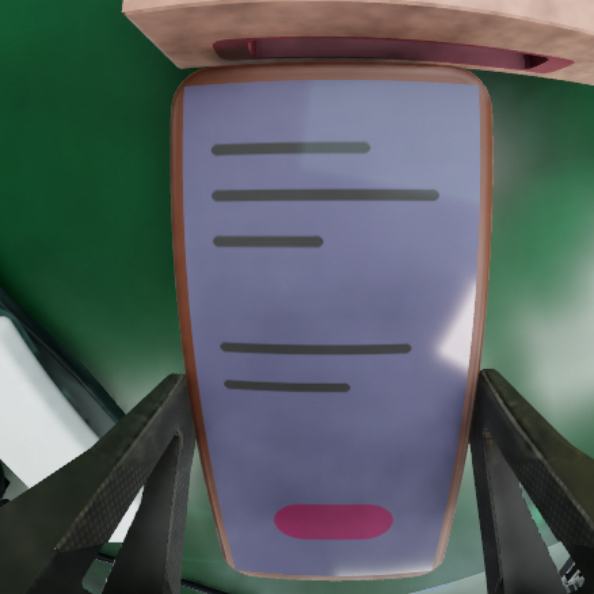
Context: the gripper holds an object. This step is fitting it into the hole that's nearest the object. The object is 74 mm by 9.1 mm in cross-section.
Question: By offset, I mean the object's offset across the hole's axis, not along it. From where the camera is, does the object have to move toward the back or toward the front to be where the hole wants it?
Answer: back

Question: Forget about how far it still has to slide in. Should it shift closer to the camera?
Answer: No

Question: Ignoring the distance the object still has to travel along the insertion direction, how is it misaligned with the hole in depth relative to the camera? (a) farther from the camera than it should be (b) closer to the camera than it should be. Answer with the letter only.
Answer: b

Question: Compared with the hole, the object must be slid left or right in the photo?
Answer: Right
